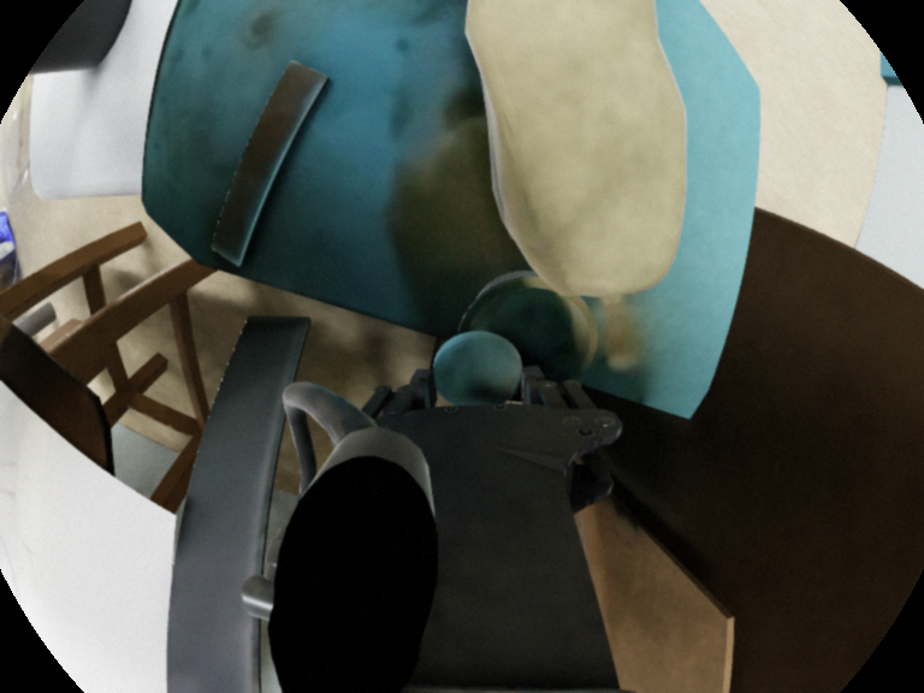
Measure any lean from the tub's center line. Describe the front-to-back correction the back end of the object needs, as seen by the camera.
Leaning toward the camera
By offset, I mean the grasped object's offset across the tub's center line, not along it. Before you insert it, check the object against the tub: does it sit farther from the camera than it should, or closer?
Farther
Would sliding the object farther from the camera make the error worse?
Yes
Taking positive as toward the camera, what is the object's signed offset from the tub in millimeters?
-6 mm
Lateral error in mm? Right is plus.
-26 mm
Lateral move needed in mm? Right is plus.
26 mm
